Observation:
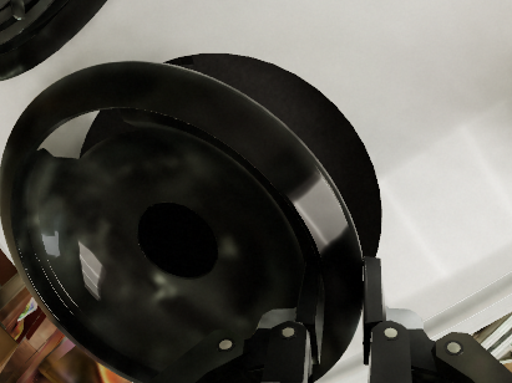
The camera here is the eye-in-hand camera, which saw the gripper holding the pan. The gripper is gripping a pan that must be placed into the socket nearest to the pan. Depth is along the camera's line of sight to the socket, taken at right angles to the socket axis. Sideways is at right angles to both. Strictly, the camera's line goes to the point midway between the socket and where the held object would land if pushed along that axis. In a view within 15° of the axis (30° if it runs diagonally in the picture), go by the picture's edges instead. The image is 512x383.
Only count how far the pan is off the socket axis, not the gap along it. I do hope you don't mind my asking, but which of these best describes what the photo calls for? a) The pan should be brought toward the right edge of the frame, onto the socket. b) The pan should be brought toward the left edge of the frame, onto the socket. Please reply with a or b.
a
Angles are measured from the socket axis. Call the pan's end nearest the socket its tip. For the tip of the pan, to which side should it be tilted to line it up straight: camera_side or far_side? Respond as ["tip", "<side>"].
["tip", "far_side"]
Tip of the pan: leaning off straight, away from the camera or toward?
Toward
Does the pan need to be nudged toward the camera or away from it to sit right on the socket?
Toward it
